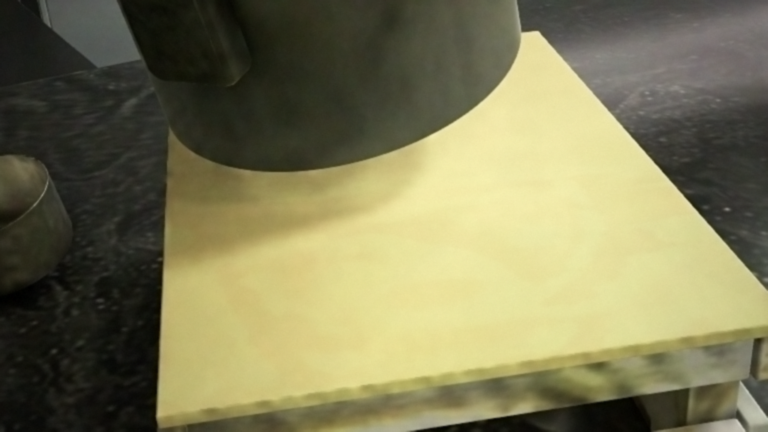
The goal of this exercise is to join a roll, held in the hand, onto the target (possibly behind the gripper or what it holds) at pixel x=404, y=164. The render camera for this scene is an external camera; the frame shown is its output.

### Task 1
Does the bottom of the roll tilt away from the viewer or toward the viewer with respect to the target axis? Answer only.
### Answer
away
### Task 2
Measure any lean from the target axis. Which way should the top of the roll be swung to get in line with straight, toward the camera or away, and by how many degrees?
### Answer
Away from the camera, 9°
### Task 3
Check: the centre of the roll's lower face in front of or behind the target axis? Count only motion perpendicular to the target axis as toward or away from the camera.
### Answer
behind
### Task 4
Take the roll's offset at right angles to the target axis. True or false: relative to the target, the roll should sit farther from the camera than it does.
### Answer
False
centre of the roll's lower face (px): (340, 60)
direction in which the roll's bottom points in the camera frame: [0.22, 0.76, 0.62]
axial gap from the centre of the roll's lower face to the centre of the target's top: 17.5 mm
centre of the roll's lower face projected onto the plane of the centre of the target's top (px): (346, 126)
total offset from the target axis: 27.4 mm
